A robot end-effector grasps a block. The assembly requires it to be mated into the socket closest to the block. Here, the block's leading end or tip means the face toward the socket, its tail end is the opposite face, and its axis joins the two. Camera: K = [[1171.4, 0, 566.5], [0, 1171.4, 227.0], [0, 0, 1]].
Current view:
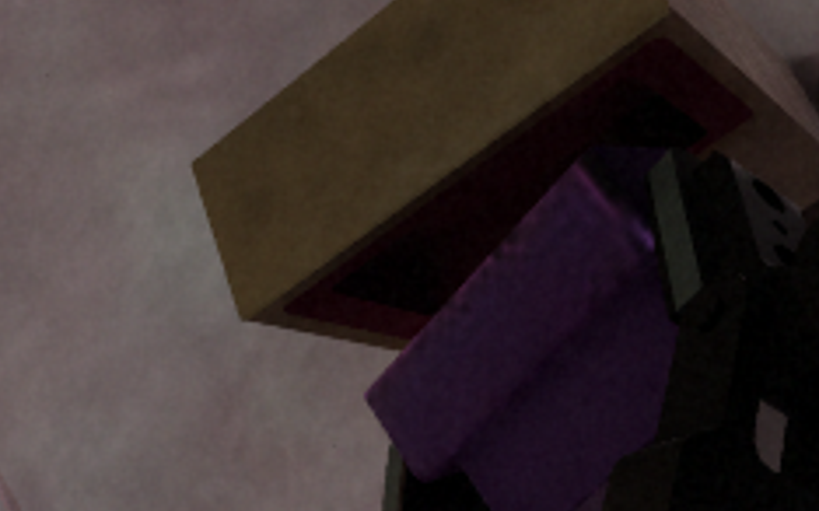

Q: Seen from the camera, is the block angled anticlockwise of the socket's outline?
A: Yes
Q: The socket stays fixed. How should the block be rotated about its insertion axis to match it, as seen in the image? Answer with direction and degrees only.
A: clockwise 11.0 degrees
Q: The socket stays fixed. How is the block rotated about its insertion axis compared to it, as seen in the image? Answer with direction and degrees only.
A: counterclockwise 11.0 degrees
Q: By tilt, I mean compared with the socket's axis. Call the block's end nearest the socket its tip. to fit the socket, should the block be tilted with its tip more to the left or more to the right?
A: right
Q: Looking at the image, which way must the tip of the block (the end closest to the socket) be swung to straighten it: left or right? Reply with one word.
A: right
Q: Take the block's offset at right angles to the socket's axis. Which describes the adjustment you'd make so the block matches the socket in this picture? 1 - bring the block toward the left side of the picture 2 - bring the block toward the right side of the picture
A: 2
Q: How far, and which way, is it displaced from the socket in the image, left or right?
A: 4.6 mm left
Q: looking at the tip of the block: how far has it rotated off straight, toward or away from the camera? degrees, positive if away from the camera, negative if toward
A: -4.5°
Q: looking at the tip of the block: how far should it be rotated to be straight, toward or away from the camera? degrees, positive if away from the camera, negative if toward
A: +4.5°
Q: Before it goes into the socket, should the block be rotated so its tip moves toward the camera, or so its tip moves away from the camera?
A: It should be rotated so its tip moves away from the camera.
